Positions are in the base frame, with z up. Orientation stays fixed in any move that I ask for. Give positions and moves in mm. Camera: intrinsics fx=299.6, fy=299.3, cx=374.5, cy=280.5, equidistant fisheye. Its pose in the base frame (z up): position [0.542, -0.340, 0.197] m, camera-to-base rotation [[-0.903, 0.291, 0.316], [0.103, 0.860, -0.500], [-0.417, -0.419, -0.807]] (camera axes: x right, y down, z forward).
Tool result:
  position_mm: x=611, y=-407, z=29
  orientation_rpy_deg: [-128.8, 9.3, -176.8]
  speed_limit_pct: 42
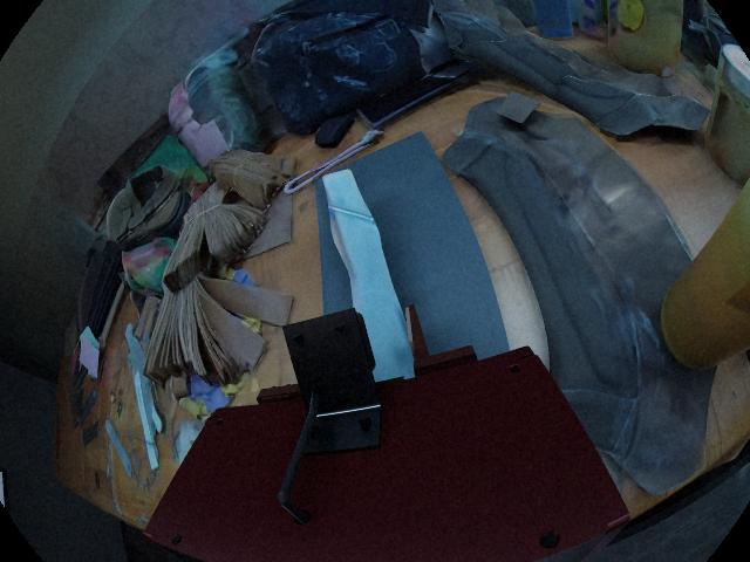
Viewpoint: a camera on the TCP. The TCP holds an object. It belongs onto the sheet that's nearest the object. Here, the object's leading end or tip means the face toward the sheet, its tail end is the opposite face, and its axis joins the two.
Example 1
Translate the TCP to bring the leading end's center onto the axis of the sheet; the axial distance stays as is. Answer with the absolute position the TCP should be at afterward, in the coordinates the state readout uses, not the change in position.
x=606, y=-413, z=29
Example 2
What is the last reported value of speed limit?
42%
